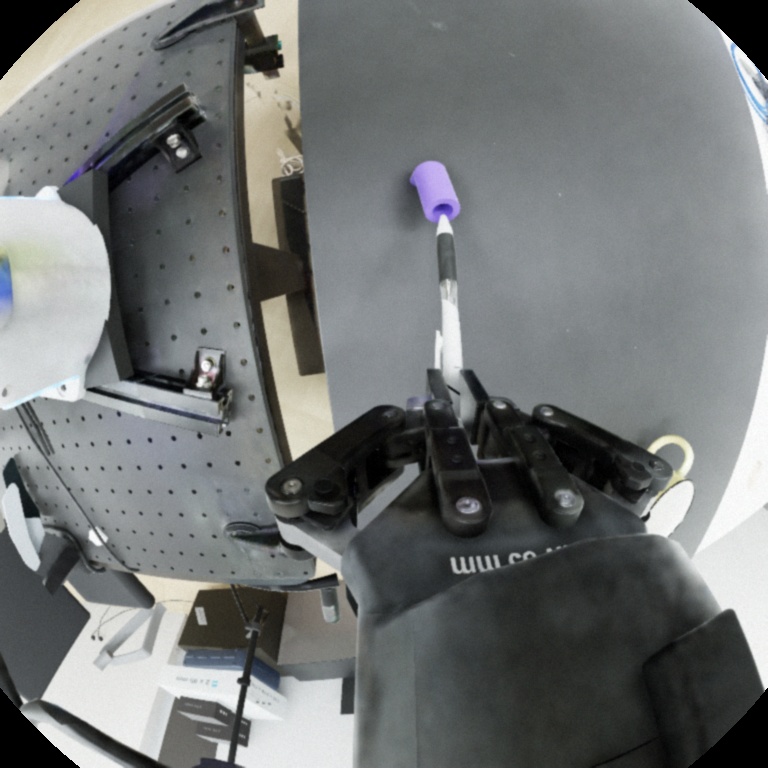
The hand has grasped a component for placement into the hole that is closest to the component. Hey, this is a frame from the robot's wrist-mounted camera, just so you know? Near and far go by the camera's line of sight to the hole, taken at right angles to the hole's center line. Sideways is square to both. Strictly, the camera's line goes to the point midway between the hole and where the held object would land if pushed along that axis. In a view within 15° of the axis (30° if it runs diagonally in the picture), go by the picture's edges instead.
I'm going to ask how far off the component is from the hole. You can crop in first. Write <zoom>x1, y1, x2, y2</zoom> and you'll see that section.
<zoom>390, 180, 490, 280</zoom>
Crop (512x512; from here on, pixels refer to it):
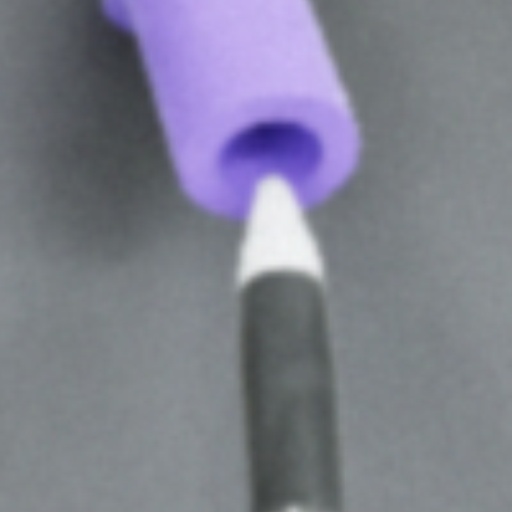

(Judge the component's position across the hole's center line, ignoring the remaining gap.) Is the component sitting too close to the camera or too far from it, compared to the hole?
Too far

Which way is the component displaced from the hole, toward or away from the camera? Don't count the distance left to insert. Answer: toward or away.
away
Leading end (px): (272, 185)
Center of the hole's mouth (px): (269, 158)
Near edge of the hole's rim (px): (258, 123)
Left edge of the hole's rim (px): (217, 173)
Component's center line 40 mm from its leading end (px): (293, 436)
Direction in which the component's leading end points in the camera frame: [0.03, -0.97, 0.25]
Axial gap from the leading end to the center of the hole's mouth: 2.4 mm
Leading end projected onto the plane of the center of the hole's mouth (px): (268, 172)
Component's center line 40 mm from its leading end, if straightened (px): (348, 432)
